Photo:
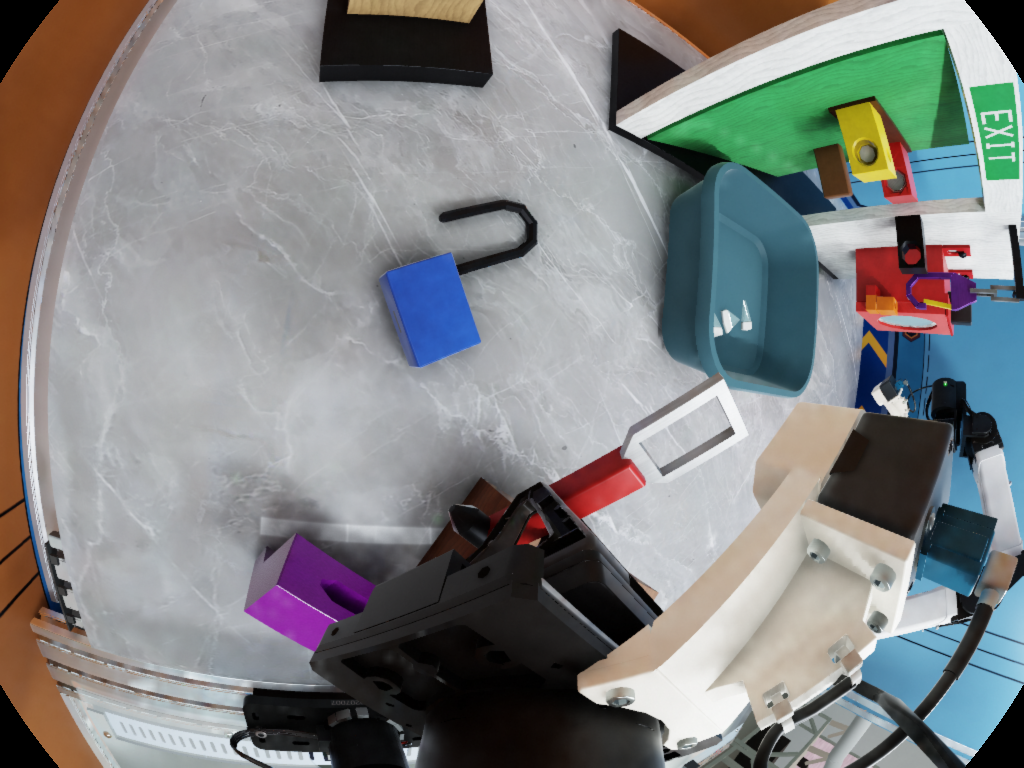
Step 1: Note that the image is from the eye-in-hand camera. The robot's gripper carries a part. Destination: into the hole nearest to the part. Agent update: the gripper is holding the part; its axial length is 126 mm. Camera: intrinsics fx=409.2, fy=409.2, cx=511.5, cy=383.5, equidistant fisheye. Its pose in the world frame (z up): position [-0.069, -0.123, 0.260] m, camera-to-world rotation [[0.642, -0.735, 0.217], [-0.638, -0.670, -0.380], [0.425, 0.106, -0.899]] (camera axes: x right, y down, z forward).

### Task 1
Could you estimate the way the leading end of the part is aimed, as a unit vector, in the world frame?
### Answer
[-0.82, 0.03, -0.57]
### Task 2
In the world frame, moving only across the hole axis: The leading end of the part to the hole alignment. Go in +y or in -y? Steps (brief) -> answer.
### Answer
Move down in the image ≈ -6.6 mm, along [-0.25, -0.79, 0.55]
Move away from the camera ≈ 0.4 mm, along [0.33, -0.61, -0.72]
y: -6.6 × -0.79 + 0.4 × -0.61 = 5.0 mm
So: +y
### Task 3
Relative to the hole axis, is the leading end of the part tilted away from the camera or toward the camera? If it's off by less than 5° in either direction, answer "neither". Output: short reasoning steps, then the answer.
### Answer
Leading end at (478, 543)
50 mm back along its center line: (570, 499)
If it were straight, that would be at (564, 483)
The difference has a component of 3.5 px toward the camera
At about 0.55 px/mm, that's 3.5 / 0.55 = 6.4 mm
Its rear end leans asin(6.4 / 50) = 7° that way, so its leading end points away from the camera
So: away
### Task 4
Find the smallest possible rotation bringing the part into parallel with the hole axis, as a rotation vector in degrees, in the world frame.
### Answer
[-1, 11, 2]
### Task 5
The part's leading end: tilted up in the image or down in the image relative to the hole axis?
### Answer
up
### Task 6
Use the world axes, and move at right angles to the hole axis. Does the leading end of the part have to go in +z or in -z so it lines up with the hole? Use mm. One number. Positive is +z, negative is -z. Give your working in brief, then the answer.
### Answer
Move down in the image ≈ -6.6 mm, along [-0.25, -0.79, 0.55]
Move away from the camera ≈ 0.4 mm, along [0.33, -0.61, -0.72]
z: -6.6 × 0.55 + 0.4 × -0.72 = -3.9 mm
So: -3.9
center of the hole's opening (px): (357, 604)
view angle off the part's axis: 56°
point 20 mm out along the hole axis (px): (379, 591)
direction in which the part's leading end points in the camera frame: [-0.79, 0.52, 0.33]
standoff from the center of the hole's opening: 88.3 mm
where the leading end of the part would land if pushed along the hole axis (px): (363, 614)
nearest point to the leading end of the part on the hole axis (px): (470, 531)
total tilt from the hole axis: 11°
